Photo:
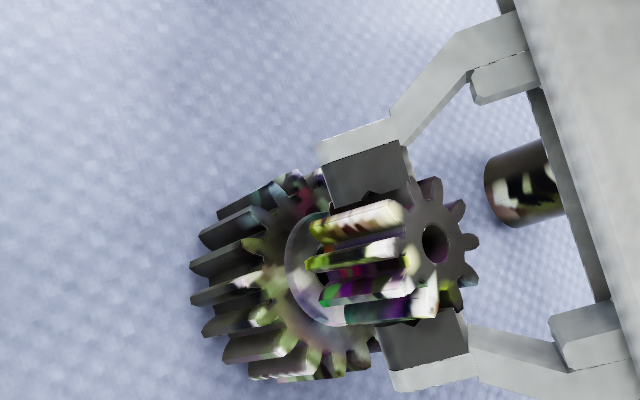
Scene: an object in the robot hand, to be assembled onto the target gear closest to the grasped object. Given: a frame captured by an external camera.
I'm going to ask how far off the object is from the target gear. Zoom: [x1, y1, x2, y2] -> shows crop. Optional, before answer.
[200, 120, 460, 380]
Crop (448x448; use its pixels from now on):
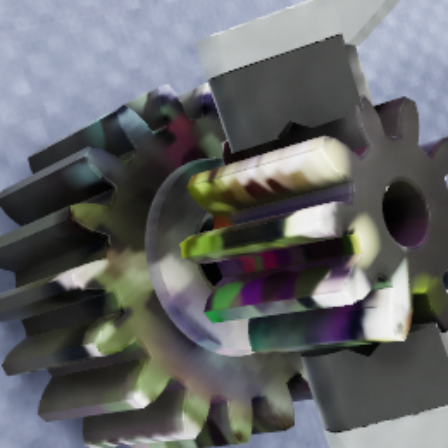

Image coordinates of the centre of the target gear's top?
[236, 252]

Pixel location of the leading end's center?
[265, 243]

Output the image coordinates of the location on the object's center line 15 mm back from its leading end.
[345, 226]

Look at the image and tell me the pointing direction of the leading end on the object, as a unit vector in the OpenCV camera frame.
[-0.63, 0.21, 0.75]

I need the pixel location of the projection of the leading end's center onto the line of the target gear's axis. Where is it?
[251, 247]

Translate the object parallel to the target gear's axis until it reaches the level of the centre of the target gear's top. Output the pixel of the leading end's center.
[250, 247]

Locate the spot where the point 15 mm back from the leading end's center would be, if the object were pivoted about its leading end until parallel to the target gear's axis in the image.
[343, 219]

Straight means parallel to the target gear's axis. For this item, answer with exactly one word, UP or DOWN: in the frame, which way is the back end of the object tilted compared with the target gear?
DOWN

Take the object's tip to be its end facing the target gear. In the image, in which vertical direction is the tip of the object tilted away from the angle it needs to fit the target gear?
Up

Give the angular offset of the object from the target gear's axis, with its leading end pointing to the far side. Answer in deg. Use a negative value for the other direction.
0

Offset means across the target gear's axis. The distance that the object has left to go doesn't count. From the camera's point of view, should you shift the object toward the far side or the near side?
The near side

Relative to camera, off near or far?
Far
